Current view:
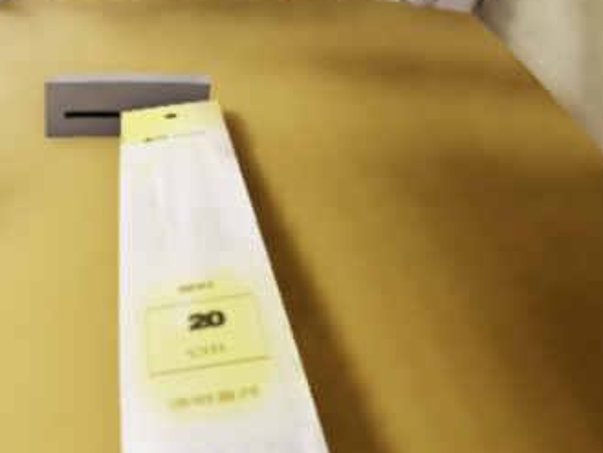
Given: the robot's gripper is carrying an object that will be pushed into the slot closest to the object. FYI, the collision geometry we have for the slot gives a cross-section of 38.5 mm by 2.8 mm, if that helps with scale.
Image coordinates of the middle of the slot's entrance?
(112, 114)
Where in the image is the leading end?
(169, 107)
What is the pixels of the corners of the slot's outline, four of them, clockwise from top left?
(64, 111), (161, 111), (161, 118), (64, 118)
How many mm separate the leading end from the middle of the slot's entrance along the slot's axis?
Unclear when looking along the axis: roughly 0 to 26 mm. A look from the side would settle it.
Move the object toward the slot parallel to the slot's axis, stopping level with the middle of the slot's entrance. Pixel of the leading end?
(169, 106)
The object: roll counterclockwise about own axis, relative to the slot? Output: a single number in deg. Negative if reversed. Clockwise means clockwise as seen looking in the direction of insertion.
+9
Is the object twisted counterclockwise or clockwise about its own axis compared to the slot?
counterclockwise
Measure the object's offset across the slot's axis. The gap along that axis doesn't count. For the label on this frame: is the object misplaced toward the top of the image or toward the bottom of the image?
Top
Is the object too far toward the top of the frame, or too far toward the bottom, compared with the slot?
Too far toward the top
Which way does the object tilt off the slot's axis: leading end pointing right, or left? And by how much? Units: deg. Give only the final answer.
5° left
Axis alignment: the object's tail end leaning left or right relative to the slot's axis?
right
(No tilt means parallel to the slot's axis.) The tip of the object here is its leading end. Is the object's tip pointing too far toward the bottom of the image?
No
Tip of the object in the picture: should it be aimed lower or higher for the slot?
lower
